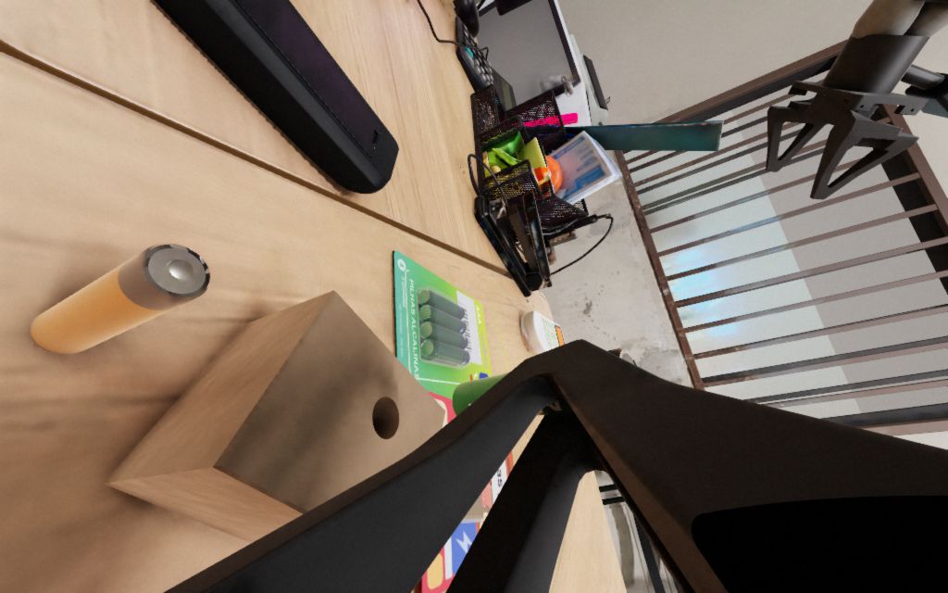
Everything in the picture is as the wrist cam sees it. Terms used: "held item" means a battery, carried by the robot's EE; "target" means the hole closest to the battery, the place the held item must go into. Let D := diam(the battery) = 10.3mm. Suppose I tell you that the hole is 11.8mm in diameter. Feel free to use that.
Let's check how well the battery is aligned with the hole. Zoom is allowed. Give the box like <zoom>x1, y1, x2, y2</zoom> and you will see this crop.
<zoom>340, 320, 500, 480</zoom>
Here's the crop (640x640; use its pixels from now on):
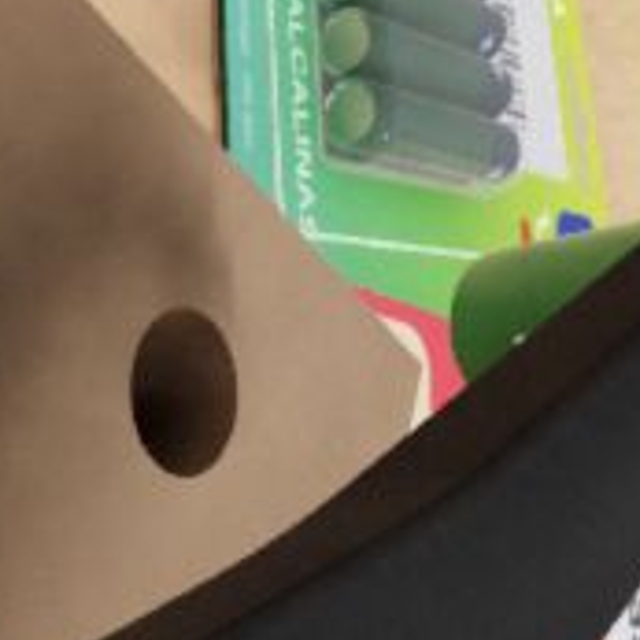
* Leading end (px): (501, 331)
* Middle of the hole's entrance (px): (186, 390)
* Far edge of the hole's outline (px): (237, 381)
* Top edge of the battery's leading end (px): (489, 252)
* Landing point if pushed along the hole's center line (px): (185, 388)
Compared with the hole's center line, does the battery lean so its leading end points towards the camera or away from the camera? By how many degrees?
18 degrees away
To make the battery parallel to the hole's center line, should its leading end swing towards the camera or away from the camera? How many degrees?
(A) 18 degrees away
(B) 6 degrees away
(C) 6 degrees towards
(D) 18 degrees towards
D
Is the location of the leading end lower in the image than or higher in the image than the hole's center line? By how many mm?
0 mm
